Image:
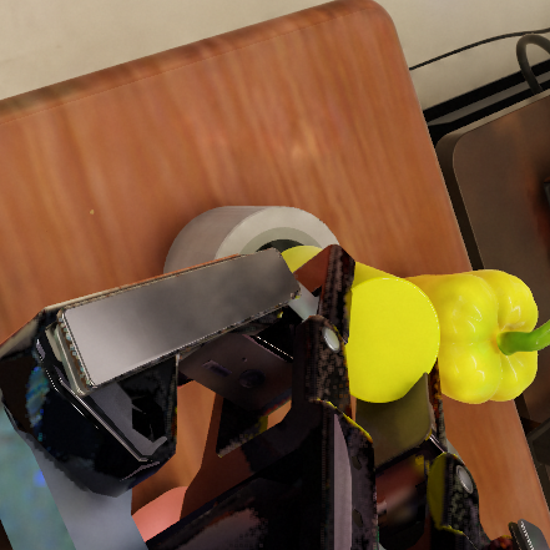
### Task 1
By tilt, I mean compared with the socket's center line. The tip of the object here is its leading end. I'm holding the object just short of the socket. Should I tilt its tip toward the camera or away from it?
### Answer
Toward the camera.

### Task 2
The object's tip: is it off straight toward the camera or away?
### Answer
Away, by 11°.

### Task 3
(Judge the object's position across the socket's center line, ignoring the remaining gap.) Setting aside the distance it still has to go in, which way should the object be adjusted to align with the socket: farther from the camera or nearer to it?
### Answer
Nearer

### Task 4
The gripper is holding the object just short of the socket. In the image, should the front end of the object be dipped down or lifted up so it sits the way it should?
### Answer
down

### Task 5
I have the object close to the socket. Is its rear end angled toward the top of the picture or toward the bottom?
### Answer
Bottom

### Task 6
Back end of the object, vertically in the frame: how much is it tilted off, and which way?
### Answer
6°, down
